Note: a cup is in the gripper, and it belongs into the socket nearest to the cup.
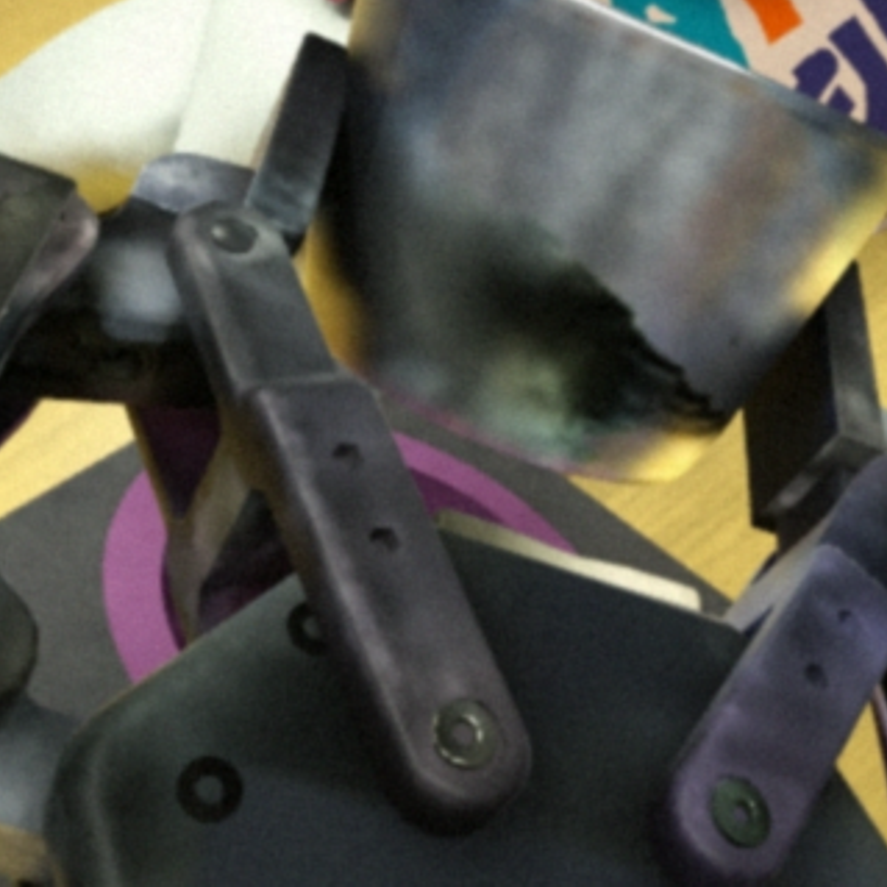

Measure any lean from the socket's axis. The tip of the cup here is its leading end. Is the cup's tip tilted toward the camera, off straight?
Yes.
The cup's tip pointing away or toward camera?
toward
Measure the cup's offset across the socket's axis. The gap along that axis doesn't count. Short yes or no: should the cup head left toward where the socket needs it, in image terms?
No
